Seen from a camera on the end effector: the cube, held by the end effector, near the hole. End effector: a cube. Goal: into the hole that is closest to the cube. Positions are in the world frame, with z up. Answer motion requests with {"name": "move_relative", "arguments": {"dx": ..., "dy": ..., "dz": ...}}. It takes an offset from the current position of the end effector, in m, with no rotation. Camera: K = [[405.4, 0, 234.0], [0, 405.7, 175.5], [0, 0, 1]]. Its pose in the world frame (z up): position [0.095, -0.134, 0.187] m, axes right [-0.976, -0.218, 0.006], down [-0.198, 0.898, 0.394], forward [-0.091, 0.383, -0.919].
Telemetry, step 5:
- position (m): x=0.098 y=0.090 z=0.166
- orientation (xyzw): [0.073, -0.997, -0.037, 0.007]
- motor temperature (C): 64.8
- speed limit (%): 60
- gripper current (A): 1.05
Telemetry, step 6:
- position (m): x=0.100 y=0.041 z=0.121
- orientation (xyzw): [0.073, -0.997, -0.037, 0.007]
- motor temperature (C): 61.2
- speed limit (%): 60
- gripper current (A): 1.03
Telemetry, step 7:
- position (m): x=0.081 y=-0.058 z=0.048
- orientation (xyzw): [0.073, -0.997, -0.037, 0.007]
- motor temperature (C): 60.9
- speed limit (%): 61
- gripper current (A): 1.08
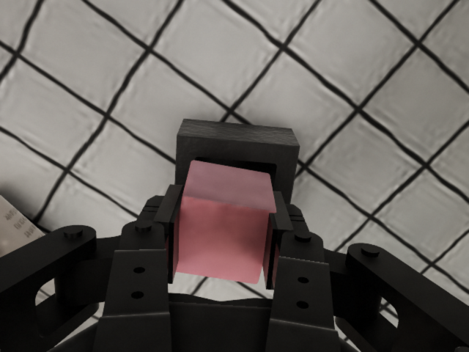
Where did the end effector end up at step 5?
x=0.098 y=0.090 z=0.166

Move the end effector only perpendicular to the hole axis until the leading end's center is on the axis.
{"name": "move_relative", "arguments": {"dx": -0.004, "dy": 0.002, "dz": 0.000}}
